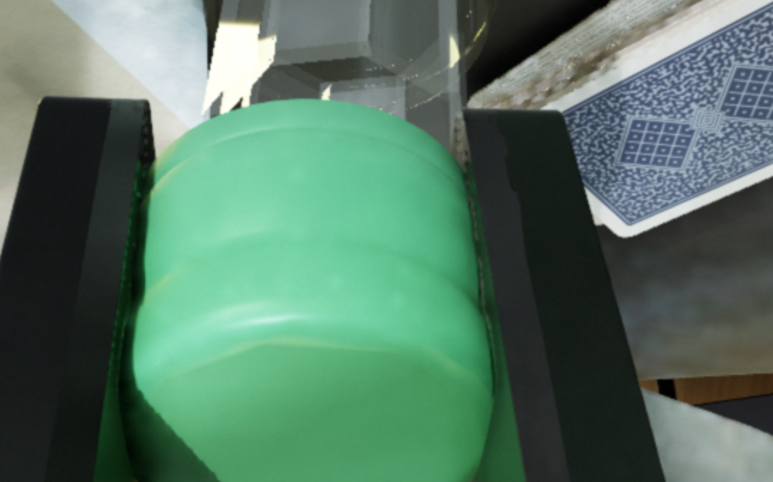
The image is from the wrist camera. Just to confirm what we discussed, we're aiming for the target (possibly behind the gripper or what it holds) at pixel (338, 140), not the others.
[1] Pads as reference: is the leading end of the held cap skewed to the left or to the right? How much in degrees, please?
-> 0.3 degrees right
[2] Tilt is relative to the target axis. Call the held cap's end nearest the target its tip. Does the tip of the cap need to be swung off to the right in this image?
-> Yes.
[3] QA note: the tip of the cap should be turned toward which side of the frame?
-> Right
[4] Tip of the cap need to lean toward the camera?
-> Yes
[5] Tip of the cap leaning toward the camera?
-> No
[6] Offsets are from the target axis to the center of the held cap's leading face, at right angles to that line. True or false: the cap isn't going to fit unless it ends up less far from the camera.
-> True
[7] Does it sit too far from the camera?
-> Yes.
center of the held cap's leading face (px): (306,224)
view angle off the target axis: 47.4 degrees
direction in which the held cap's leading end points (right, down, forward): [-0.03, -0.72, 0.69]
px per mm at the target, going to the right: 13.3
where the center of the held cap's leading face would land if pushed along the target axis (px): (310,169)
